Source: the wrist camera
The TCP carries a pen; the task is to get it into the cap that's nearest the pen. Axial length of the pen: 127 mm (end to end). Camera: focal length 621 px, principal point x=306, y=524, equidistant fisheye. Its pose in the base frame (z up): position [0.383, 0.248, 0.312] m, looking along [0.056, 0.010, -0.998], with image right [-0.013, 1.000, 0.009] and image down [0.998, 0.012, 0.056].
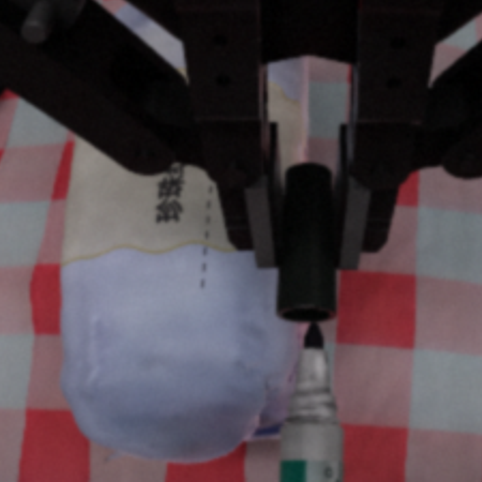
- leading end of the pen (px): x=313, y=322
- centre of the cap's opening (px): x=306, y=315
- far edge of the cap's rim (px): x=306, y=321
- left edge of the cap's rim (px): x=282, y=315
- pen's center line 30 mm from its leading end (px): x=312, y=439
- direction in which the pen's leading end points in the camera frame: [0.02, -1.00, -0.05]
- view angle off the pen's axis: 74°
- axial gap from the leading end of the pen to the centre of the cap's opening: 4.0 mm
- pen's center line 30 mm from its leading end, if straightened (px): x=312, y=440
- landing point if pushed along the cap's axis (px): x=314, y=307
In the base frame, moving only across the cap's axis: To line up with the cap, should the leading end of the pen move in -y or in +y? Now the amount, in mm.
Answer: -y, 1.8 mm
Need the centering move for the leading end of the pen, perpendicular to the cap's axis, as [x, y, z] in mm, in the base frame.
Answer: [0.0, -1.8, -7.3]
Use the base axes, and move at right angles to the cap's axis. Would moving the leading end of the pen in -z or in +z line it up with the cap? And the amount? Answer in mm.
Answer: -z, 7.3 mm
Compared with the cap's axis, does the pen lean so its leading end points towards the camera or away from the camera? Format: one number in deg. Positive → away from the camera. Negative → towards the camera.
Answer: +1
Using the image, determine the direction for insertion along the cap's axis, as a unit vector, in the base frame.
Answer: [-1.00, 0.00, 0.00]
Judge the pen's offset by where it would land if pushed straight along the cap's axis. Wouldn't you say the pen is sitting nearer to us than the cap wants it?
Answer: Yes
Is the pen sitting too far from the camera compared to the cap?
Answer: No
